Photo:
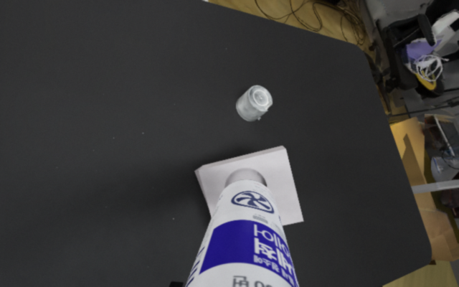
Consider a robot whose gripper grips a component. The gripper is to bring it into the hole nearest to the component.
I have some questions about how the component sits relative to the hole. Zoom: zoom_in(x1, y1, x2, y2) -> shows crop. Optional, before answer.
zoom_in(130, 57, 360, 287)
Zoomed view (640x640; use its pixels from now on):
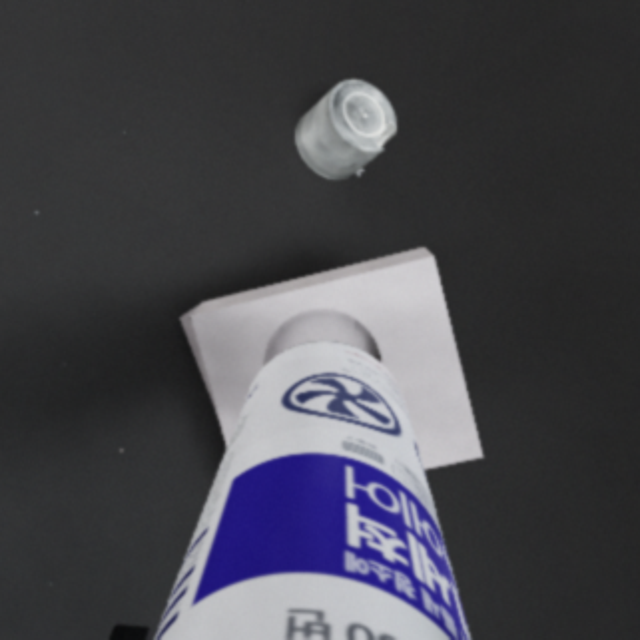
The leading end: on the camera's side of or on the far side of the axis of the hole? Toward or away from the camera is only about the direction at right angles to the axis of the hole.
Camera's side
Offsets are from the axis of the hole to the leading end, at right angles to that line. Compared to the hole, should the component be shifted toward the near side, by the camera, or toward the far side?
Toward the far side, 11.2 mm.
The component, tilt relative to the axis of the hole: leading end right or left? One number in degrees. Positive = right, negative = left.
0
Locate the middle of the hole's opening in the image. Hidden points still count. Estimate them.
(322, 366)
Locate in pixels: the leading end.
(325, 415)
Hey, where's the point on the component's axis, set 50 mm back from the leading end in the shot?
(322, 479)
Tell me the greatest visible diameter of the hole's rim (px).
118 px
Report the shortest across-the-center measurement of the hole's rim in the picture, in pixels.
113 px
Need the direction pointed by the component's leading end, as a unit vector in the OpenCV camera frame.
[0.09, -0.13, 0.99]
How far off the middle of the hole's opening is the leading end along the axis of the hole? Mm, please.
Can't tell exactly from this far: probably 81 to 117 mm. A closer look would settle it.
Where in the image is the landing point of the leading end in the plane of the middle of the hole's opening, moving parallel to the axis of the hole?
(327, 346)
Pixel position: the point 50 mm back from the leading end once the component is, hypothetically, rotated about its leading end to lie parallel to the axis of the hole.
(323, 477)
